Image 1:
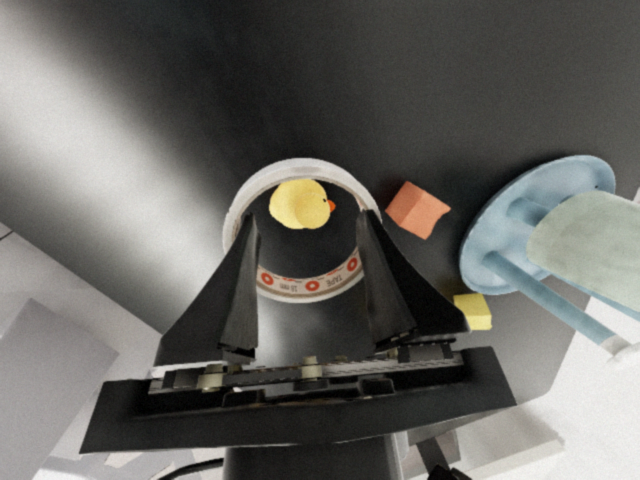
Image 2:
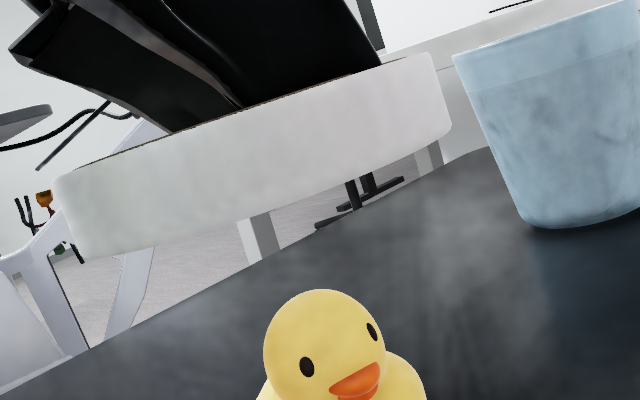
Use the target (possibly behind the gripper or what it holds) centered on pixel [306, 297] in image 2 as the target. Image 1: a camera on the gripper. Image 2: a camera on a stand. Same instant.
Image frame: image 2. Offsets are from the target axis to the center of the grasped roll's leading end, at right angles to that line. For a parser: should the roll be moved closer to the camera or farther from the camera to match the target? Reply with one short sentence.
It should be moved closer to the camera.
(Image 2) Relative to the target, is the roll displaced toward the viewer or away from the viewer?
Away from the viewer
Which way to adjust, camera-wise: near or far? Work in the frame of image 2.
Near.
